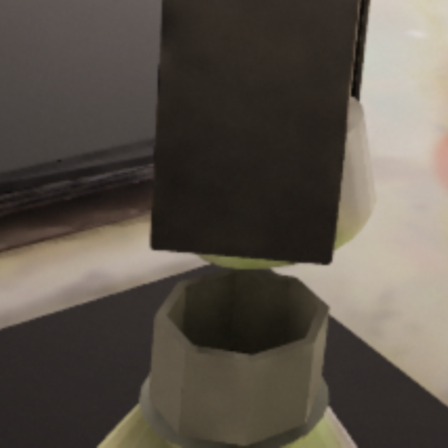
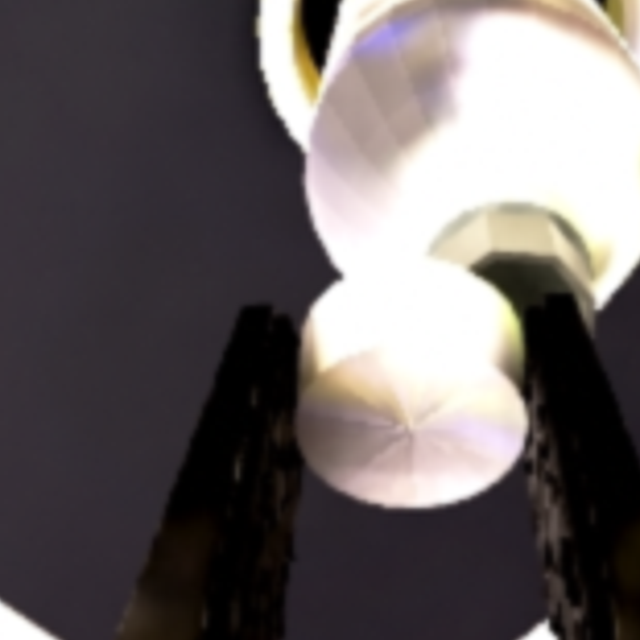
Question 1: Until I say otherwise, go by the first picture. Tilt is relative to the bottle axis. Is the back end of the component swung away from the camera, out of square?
Yes
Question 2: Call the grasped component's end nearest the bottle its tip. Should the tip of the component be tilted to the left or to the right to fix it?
The tip should be tilted to the left.
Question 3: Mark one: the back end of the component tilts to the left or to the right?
left
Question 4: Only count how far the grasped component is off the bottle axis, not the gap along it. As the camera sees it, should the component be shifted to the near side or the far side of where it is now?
the near side
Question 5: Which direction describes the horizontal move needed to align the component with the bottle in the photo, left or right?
Left
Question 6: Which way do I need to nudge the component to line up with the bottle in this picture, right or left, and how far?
Left, 3.6 mm
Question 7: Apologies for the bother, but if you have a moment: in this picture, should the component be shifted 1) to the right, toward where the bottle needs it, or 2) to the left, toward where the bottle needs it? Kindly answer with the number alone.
2
